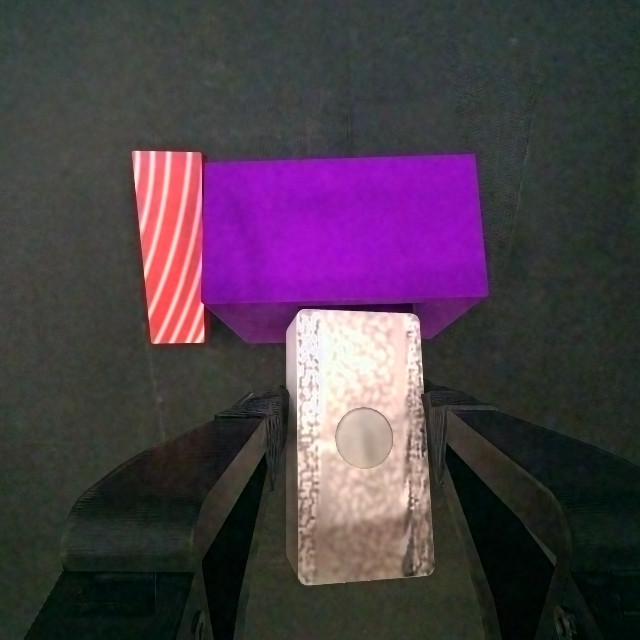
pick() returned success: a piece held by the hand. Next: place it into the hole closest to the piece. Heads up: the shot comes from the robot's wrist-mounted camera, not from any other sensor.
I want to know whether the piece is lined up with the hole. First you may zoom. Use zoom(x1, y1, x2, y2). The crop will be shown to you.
zoom(170, 230, 540, 600)
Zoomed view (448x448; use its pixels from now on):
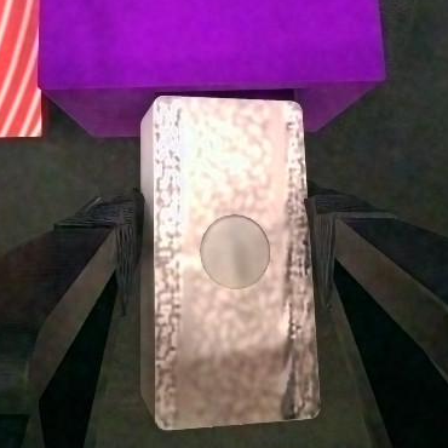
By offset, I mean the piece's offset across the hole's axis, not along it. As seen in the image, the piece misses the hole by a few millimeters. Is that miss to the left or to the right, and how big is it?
To the left, 3.2 mm
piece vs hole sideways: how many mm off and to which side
3.2 mm, left
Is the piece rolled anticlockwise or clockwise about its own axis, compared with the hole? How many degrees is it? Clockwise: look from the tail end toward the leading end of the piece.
12.8 degrees clockwise
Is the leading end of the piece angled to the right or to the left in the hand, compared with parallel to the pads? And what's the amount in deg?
0.3 degrees left
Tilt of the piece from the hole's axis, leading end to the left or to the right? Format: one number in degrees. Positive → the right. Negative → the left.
+0.7
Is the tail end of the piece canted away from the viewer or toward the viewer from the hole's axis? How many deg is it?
1.4 degrees toward
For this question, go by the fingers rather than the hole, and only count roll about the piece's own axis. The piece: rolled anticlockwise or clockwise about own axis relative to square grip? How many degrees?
12.5 degrees clockwise
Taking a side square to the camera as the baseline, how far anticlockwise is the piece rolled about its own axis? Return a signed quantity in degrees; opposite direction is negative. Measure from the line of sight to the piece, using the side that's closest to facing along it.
-15.4
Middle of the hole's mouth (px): (229, 100)
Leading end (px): (217, 108)
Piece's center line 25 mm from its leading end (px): (219, 208)
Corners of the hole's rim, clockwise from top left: (154, 92), (311, 88), (295, 107), (159, 111)
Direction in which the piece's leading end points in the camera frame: [-0.01, -0.97, 0.22]
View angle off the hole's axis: 77.7 degrees
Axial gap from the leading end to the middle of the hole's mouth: 2.1 mm
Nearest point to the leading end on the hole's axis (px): (230, 108)
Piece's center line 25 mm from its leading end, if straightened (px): (221, 208)
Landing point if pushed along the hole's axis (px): (217, 100)
